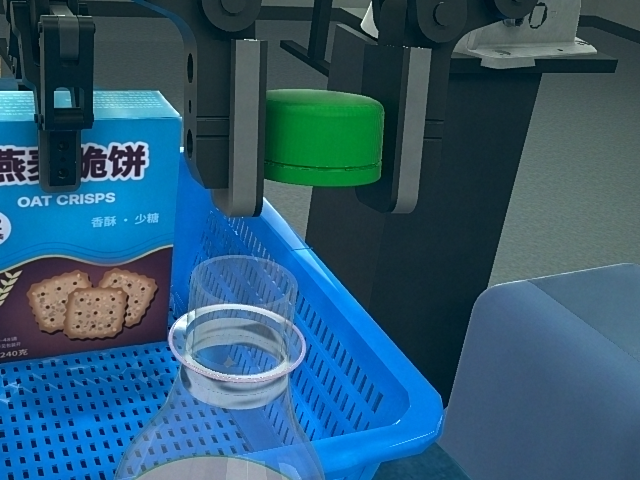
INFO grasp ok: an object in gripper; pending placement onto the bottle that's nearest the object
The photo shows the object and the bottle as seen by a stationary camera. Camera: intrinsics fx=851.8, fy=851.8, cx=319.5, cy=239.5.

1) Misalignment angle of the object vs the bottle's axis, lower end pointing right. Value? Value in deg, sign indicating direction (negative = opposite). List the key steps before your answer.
Lower end at x=313, y=172
10 mm back along its center line: x=316, y=128
If it were straight, that would be at x=319, y=130
The difference has a component of 3.2 px left
At about 4.46 px/mm, that's 3.2 / 4.46 = 0.7 mm
Its tail end leans asin(0.7 / 10) = 4° that way, so its lower end points right
Answer: 4
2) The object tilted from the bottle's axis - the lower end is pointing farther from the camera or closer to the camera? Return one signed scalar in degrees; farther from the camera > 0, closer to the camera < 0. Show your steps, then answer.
If it were straight, the object would be seen about 68° from end-on
It's seen about 79° from end-on
Its tail end leans 79 - 68 = 11° farther from the camera, so its lower end points closer to the camera
Answer: -11
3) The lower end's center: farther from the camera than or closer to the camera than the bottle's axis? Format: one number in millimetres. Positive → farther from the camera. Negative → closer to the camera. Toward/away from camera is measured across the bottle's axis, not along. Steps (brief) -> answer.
Lower end at x=313, y=172, bottle at x=244, y=280
Gap along the axis ≈ 25.8 mm
Pushed straight on, it lands at x=299, y=270
Its miss has a component of 16.4 px farther from the camera
Scale that way ≈ 2.04 px/mm
Offset = 16.4 / 2.04 = 8.0 mm
Answer: 8.0
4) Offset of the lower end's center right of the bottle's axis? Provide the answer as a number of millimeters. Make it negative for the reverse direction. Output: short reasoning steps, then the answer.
Lower end at x=313, y=172, bottle at x=244, y=280
Gap along the axis ≈ 25.8 mm
Pushed straight on, it lands at x=299, y=270
Its miss has a component of 53.0 px right
Scale that way ≈ 4.22 px/mm
Offset = 53.0 / 4.22 = 12.6 mm
Answer: 12.6
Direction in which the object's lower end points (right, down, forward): [-0.07, 0.96, 0.27]
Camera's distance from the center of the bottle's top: 19.9 cm
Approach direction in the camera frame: [-0.14, 0.89, 0.44]
